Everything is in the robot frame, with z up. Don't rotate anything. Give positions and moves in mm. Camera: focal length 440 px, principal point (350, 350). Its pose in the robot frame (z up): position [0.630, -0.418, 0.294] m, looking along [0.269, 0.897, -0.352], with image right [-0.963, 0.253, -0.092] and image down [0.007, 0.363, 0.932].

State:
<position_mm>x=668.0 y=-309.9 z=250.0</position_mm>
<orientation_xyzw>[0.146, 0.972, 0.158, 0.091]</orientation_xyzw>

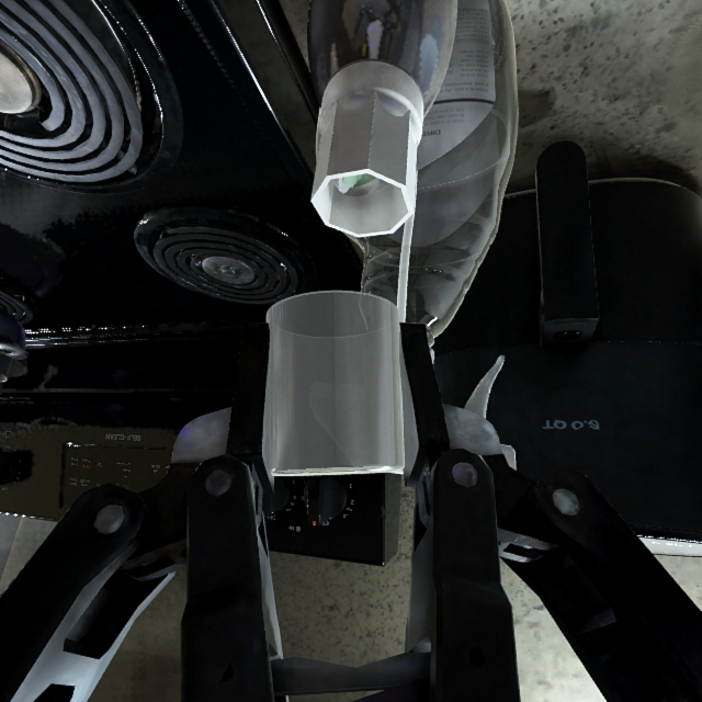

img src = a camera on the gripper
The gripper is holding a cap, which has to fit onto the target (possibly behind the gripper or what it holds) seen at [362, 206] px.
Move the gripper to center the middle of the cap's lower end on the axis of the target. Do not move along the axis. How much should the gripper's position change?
x=-5.8 y=-2.3 z=0.0
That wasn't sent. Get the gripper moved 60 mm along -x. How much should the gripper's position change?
x=-60.0 y=0.0 z=0.0
